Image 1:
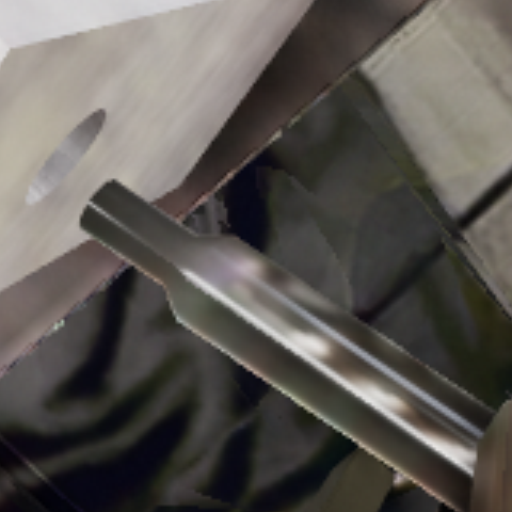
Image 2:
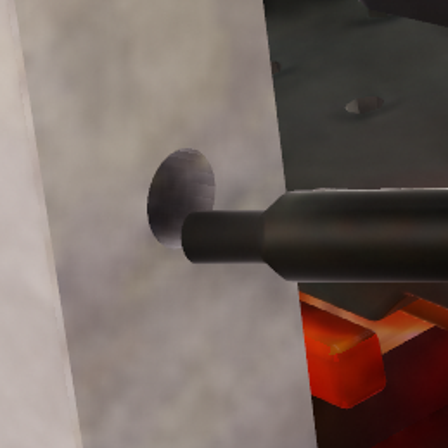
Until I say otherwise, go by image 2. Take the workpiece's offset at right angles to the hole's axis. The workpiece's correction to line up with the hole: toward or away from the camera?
Away
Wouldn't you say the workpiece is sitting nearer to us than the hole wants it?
Yes
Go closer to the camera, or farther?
Farther.
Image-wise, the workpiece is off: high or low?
Low
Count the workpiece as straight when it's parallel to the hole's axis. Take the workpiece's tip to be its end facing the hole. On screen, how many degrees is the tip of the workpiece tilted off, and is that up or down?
10°, down
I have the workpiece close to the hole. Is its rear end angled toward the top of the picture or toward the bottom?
Top
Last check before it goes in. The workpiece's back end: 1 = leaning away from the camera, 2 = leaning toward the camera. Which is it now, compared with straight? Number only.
1
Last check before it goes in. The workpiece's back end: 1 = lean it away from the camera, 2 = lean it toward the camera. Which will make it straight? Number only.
2
